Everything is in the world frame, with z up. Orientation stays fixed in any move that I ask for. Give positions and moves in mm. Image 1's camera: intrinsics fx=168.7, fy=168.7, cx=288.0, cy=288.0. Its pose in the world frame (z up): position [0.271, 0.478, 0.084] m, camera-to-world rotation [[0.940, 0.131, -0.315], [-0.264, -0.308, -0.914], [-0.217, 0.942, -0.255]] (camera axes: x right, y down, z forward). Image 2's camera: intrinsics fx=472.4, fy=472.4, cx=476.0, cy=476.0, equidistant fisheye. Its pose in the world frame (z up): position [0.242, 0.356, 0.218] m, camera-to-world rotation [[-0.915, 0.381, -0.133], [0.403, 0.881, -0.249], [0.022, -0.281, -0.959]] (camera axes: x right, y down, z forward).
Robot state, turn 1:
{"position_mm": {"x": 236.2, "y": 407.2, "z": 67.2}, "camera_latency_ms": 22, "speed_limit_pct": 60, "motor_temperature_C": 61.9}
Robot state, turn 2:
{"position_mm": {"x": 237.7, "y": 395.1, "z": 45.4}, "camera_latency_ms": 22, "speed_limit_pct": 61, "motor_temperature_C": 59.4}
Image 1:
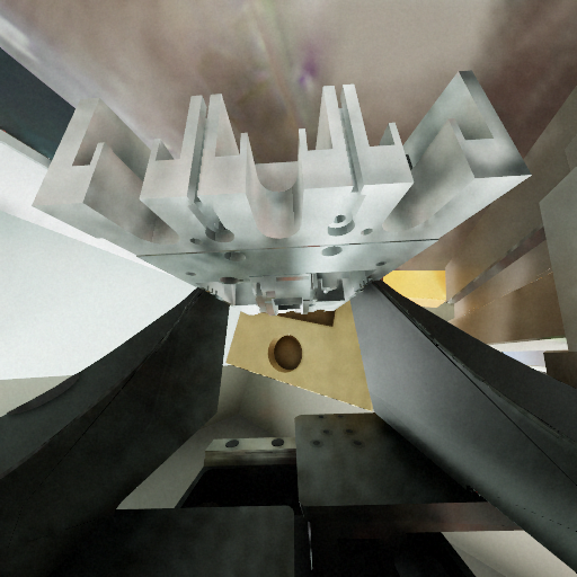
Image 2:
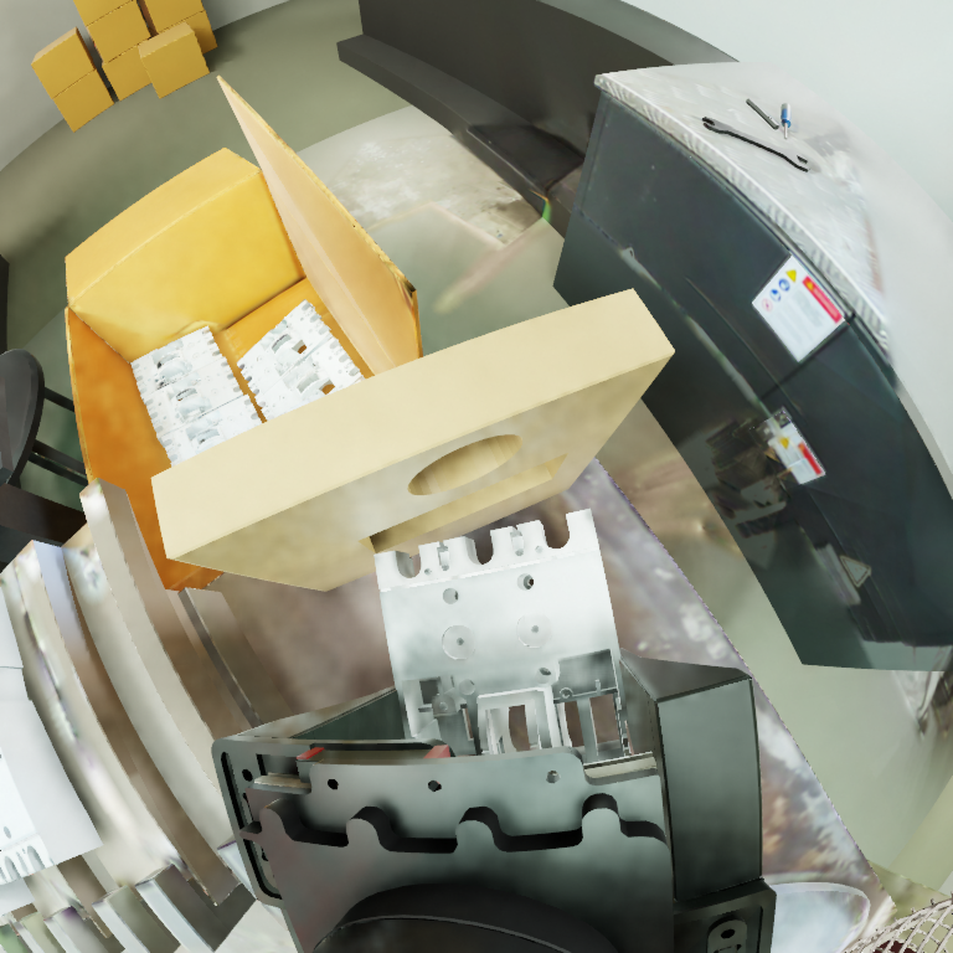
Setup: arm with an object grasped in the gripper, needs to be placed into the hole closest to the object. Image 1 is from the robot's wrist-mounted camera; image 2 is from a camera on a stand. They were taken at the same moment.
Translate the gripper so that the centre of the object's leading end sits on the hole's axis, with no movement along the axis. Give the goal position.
{"x": 240.3, "y": 395.1, "z": 47.7}
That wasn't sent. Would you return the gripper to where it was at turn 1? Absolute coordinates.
{"x": 236.2, "y": 407.2, "z": 67.2}
